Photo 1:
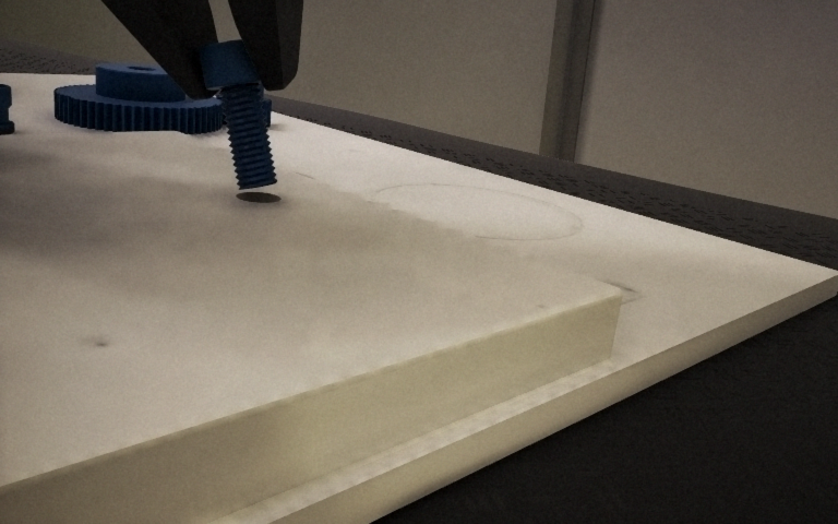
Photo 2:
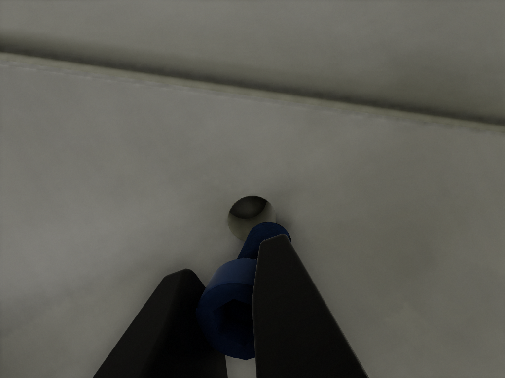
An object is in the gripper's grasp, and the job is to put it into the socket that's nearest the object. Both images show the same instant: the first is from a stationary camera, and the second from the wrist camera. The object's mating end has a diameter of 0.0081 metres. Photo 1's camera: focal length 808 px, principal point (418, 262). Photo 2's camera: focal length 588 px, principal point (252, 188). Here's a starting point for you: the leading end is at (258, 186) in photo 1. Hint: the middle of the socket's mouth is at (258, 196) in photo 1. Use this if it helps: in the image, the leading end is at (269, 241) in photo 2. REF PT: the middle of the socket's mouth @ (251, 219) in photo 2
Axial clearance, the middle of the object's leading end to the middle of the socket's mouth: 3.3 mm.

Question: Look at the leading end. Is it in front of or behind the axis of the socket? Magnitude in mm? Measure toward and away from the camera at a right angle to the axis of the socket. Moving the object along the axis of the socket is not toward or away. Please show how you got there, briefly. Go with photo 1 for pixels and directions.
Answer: Photo 1: leading end at (258, 186), socket at (258, 196)
Photo 2: leading end at (269, 241), socket at (251, 219)
Let g be the gap along the axis, d the offset away from photo 1's camera, and s the offset to the right in photo 1
s ≈ -0.3 mm
In photo 1 it looks 2.2 mm out along the axis: 0.97 g + 0.24 d = 2.2
In photo 2 it looks 4.8 mm out along the axis: 0.34 g - 0.81 d - 0.48 s = 4.8
Solving: g = 3.3 mm, d = -4.3 mm
Answer: 4.3 mm in front

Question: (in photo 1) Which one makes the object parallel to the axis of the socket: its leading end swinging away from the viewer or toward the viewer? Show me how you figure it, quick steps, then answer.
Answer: If it were straight, the object would be seen about 77° from end-on
It's seen about 86° from end-on
Its back end leans 86 - 77 = 9° away from the viewer, so its leading end points toward the viewer
Answer: away

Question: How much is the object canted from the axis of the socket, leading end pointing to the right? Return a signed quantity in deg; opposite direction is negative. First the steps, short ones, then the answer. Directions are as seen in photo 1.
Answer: Leading end at (258, 186)
20 mm back along its center line: (239, 85)
If it were straight, that would be at (263, 85)
The difference has a component of 24.5 px to the left
At about 5.23 px/mm, that's 24.5 / 5.23 = 4.7 mm
Its back end leans asin(4.7 / 20) = 14° that way, so its leading end points to the right
Answer: 14
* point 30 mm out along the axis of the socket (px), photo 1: (266, 48)
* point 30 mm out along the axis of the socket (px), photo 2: (272, 288)
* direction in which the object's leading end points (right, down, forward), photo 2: [0.18, -0.33, 0.93]
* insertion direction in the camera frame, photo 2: [-0.09, -0.27, 0.96]
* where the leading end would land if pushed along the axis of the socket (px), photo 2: (267, 234)
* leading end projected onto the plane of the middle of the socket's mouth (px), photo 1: (257, 201)

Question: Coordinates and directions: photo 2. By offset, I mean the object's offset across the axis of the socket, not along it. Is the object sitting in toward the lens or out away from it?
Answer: out

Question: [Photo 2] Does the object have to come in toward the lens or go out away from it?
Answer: in
